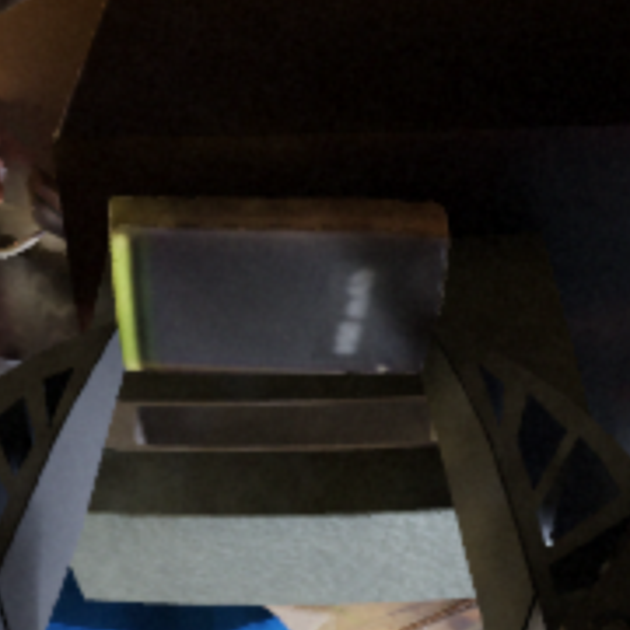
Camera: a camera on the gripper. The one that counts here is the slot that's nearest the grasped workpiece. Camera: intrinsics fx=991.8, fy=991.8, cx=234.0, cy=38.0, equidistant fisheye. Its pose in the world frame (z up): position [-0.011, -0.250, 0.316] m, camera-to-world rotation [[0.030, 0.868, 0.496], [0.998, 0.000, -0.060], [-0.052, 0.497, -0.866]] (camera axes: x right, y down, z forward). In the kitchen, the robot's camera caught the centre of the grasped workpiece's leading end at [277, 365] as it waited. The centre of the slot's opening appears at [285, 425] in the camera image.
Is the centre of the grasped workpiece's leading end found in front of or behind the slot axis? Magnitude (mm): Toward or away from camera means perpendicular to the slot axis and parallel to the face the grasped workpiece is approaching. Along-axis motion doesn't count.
In front, 1.9 mm
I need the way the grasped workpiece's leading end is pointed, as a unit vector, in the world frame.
[1.00, 0.03, -0.02]
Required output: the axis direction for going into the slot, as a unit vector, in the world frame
[1.00, 0.05, 0.00]
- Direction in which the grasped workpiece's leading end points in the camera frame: [0.06, 0.86, 0.51]
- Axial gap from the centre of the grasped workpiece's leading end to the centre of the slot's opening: 20.7 mm
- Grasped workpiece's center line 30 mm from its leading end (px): [271, 248]
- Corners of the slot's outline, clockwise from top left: [136, 405], [437, 399], [441, 440], [130, 445]
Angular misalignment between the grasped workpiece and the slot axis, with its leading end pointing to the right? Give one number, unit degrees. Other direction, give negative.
-1
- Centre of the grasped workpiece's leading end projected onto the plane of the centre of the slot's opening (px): [283, 432]
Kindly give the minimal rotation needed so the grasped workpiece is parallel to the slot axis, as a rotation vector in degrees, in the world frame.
[0, -1, 1]
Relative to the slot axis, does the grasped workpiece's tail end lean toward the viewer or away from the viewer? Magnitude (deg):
Toward, 1 deg
